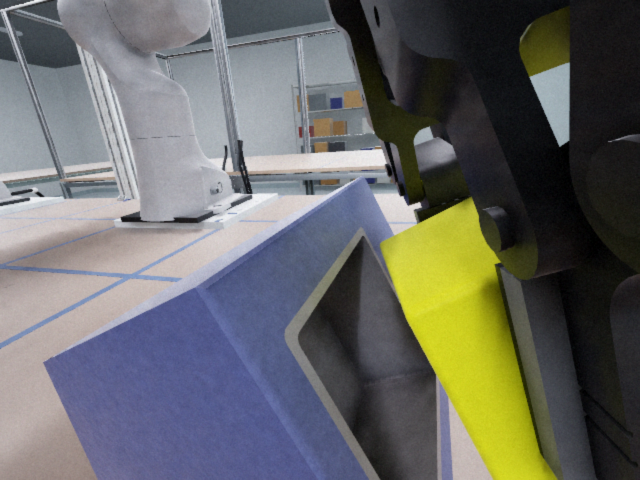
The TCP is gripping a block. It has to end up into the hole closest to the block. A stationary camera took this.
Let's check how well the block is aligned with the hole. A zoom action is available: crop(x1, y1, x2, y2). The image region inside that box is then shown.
crop(210, 110, 580, 480)
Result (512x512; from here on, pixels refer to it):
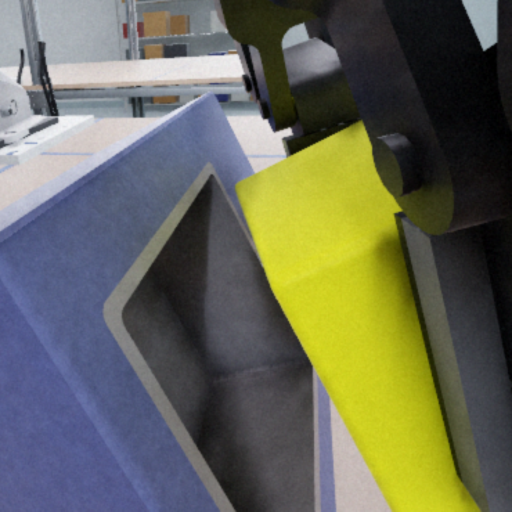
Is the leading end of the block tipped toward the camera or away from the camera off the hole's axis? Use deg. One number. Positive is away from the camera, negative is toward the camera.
-12
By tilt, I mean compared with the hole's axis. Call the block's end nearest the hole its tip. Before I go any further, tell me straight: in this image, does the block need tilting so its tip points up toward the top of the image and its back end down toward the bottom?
Yes
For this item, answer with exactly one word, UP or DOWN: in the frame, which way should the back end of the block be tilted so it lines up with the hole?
DOWN
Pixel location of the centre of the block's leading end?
(308, 337)
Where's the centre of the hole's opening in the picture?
(250, 347)
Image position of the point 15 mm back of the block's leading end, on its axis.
(391, 303)
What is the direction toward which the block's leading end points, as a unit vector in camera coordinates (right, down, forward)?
[-0.87, 0.46, 0.20]
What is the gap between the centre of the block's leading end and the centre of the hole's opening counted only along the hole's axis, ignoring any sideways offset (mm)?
11 mm
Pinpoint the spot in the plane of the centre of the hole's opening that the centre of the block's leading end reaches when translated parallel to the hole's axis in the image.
(251, 349)
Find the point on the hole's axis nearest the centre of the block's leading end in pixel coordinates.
(307, 335)
